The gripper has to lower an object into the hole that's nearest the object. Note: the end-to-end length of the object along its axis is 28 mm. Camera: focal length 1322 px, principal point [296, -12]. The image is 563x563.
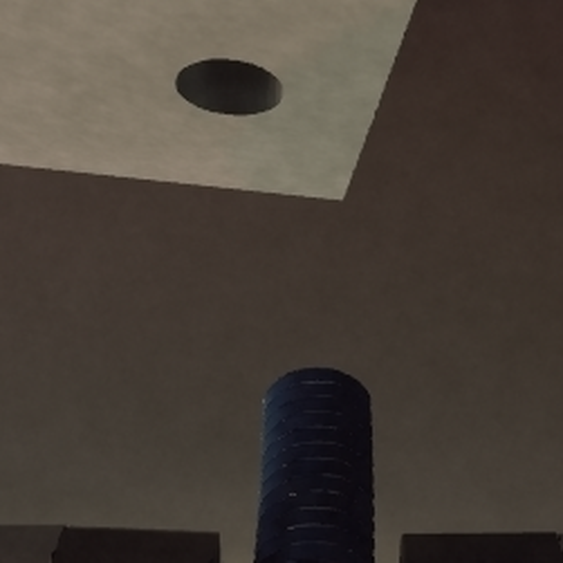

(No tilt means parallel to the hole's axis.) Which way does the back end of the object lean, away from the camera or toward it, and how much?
Toward the camera, 23 degrees.

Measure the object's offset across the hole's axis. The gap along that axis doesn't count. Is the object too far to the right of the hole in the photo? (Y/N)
Y

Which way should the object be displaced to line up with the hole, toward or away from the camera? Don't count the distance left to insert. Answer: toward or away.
away

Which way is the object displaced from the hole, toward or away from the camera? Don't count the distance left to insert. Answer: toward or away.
toward

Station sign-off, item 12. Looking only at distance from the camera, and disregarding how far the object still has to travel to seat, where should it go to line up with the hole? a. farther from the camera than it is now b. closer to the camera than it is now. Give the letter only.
a
